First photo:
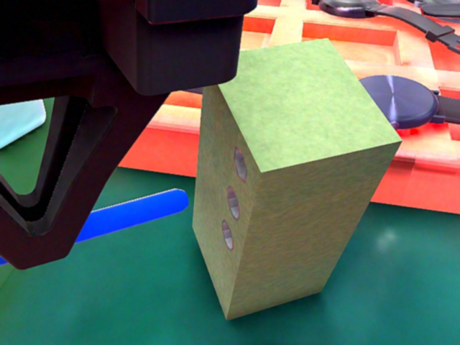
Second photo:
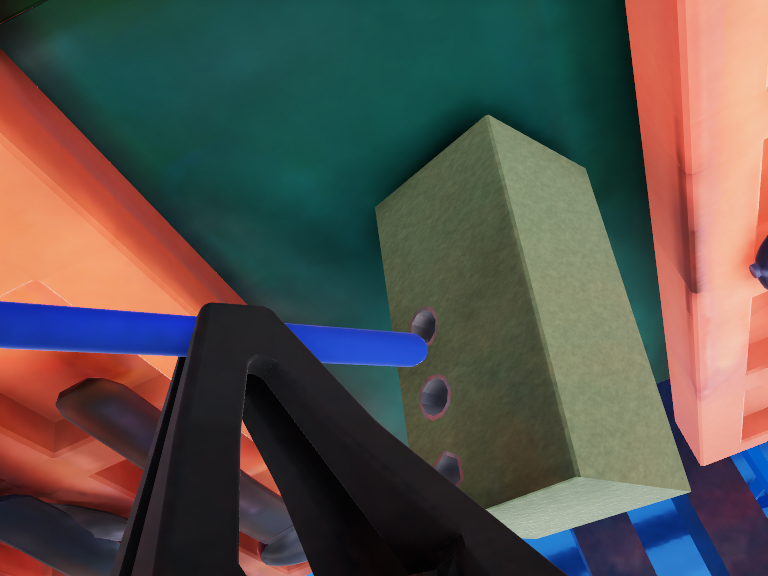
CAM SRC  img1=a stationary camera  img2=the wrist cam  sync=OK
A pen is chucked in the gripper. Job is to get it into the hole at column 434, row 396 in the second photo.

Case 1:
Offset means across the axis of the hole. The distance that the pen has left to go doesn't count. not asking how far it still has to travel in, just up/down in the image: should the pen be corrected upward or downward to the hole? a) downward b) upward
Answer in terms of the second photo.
a
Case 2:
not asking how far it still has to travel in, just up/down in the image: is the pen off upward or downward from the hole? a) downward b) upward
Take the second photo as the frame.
b
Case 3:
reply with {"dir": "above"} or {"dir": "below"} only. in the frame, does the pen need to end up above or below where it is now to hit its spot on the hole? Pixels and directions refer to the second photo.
{"dir": "below"}
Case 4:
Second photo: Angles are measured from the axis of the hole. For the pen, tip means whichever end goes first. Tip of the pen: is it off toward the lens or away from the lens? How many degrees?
Toward the lens, 3°
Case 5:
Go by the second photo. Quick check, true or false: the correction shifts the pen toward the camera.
False
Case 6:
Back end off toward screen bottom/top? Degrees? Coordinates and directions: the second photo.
Toward screen bottom, 8°
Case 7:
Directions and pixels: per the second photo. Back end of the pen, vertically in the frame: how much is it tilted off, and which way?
8°, down
